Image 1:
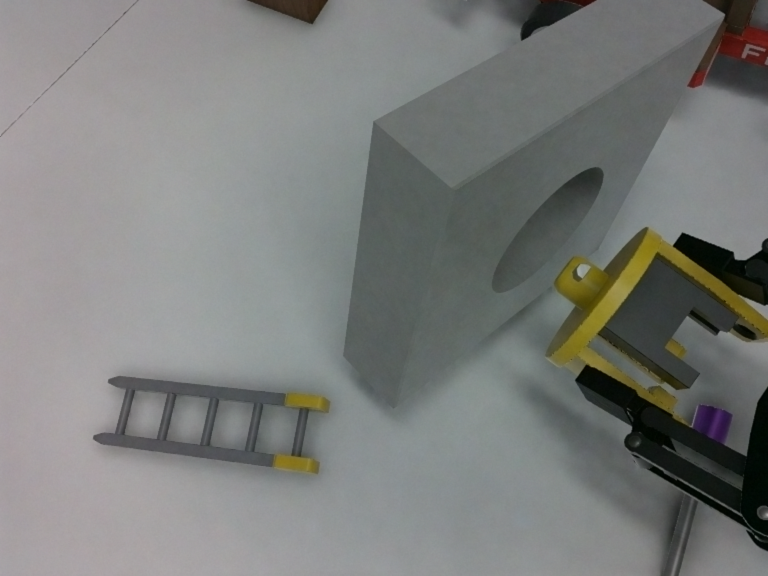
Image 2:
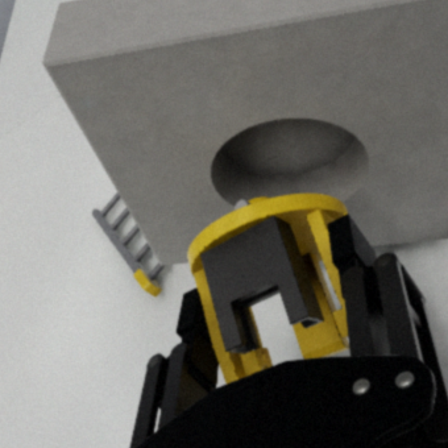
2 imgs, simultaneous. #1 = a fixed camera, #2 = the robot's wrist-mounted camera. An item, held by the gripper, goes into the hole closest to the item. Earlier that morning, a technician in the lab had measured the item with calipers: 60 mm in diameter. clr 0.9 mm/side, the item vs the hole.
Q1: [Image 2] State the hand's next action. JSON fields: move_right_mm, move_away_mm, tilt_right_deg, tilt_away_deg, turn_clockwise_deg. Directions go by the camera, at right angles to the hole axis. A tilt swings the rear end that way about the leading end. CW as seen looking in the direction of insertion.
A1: {"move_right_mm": 13.0, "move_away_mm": 3.0, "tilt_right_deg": -14, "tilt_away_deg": -8, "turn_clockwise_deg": 0}
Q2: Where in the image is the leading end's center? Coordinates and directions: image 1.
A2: (563, 269)
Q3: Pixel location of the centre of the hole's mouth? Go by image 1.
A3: (548, 232)
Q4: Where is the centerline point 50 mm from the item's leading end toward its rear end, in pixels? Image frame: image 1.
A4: (677, 352)
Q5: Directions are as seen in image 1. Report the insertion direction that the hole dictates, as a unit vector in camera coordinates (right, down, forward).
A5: [-0.67, -0.65, 0.37]
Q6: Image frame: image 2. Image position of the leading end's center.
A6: (256, 205)
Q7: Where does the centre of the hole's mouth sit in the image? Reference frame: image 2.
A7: (288, 173)
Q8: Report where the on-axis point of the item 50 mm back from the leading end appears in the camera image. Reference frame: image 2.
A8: (298, 331)
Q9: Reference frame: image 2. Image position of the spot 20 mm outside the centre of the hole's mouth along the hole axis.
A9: (291, 214)
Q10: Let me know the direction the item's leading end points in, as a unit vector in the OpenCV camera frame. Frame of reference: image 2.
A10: [-0.23, -0.85, 0.47]
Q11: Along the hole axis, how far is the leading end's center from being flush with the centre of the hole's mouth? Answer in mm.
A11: 16.8 mm
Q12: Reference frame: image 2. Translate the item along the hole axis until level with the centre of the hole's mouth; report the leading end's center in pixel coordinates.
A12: (255, 170)
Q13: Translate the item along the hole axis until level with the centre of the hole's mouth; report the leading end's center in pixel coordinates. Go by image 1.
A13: (529, 241)
